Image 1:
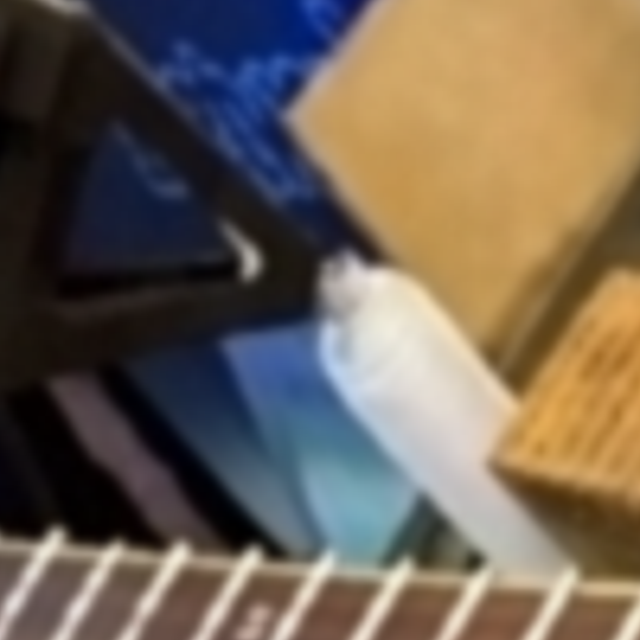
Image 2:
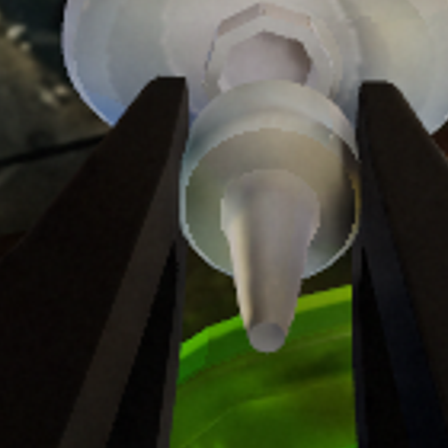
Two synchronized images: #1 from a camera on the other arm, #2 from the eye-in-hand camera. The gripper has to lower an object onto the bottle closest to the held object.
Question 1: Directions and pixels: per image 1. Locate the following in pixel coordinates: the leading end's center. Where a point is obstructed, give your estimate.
[302, 295]

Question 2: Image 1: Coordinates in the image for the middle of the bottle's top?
[331, 275]

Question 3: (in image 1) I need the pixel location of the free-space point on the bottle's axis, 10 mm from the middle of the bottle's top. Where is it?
[303, 239]

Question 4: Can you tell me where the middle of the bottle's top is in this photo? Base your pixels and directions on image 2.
[268, 79]

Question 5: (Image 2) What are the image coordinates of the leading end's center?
[271, 162]

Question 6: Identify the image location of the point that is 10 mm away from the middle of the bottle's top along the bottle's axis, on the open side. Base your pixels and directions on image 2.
[271, 105]

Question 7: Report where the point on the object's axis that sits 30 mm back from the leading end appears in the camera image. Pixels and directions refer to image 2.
[267, 303]

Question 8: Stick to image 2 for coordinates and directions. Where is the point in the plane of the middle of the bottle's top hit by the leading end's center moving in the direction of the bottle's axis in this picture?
[270, 156]

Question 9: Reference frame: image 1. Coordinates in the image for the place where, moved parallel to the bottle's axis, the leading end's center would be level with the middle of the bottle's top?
[308, 303]

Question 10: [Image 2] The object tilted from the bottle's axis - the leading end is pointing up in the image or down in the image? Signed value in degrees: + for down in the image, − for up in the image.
-3

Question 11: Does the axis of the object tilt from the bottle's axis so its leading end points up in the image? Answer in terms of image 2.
yes

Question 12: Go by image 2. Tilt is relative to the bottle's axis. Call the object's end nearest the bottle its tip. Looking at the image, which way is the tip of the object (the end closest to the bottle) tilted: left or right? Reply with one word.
right

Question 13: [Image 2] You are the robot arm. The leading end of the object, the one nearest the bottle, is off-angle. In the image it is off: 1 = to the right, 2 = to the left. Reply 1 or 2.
1

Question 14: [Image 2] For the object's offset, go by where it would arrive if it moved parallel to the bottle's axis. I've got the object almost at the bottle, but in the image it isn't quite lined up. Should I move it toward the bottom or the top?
top

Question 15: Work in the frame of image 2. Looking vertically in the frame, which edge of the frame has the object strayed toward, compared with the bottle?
The bottom edge
